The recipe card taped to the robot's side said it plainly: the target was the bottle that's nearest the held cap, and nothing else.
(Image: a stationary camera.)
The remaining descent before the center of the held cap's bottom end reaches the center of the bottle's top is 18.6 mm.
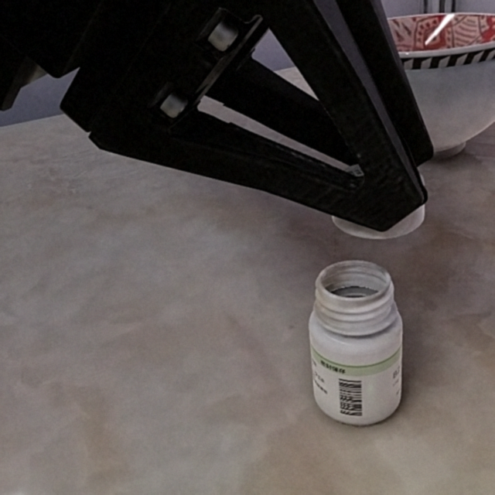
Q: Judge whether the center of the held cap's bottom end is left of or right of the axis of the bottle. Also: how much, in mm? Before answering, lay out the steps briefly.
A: Lower end at (377, 215), bottle at (353, 278)
Gap along the axis ≈ 18.6 mm
Pushed straight on, it lands at (377, 268)
Its miss has a component of 24.3 px right
Scale that way ≈ 3.35 px/mm
Offset = 24.3 / 3.35 = 7.3 mm
Answer: right, 7.3 mm
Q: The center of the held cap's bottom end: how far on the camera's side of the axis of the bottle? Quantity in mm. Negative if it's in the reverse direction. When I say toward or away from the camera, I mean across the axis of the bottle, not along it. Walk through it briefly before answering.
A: Lower end at (377, 215), bottle at (353, 278)
Gap along the axis ≈ 18.6 mm
Pushed straight on, it lands at (377, 268)
Its miss has a component of 9.8 px away from the camera
Scale that way ≈ 1.77 px/mm
Offset = 9.8 / 1.77 = 5.5 mm
Answer: -5.5
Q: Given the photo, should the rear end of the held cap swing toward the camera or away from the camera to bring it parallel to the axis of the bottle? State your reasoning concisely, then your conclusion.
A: If it were straight, the held cap would be seen about 63° from end-on
It's seen about 59° from end-on
Its rear end leans 63 - 59 = 4° toward the camera, so its lower end points away from the camera
Answer: away
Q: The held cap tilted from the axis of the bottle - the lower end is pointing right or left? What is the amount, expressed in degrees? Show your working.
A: Lower end at (377, 215)
10 mm back along its center line: (377, 184)
If it were straight, that would be at (377, 183)
The difference has a component of 0.3 px right
At about 3.63 px/mm, that's 0.3 / 3.63 = 0.1 mm
Its rear end leans asin(0.1 / 10) = 1° that way, so its lower end points left
Answer: left, 1°
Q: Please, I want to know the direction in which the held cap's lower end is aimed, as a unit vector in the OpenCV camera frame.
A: [0.12, 0.83, 0.54]
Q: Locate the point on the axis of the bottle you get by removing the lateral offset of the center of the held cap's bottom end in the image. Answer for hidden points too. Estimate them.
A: (351, 224)
